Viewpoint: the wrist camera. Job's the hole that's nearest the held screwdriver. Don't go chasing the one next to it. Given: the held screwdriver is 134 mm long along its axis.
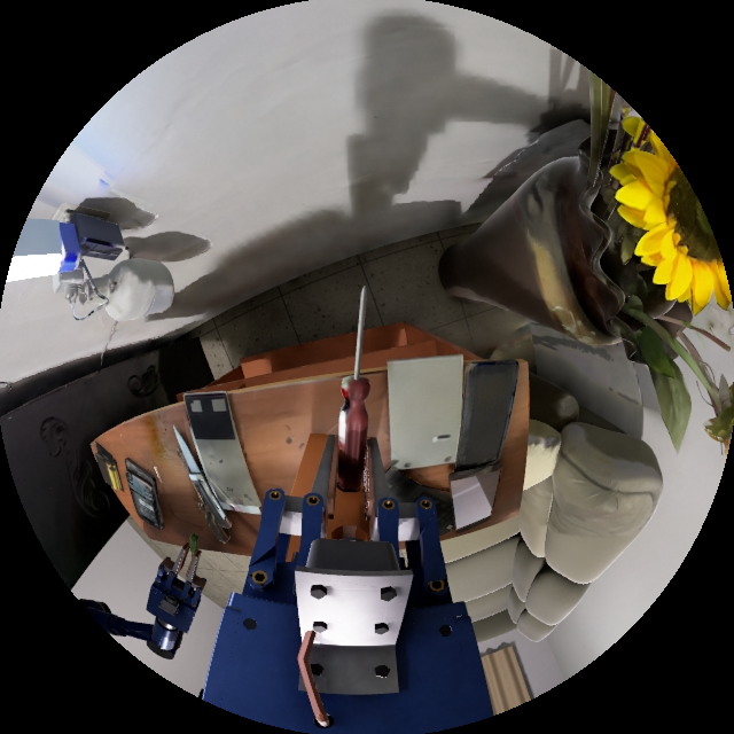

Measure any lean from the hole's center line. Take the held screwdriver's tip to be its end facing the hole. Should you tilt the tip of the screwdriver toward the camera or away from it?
toward

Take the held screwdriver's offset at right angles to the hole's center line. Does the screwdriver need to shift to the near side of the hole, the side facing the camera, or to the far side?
far

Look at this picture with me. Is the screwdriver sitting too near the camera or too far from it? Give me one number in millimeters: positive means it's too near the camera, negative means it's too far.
+4.1 mm

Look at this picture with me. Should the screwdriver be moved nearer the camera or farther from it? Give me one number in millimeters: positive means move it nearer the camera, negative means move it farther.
-4.1 mm
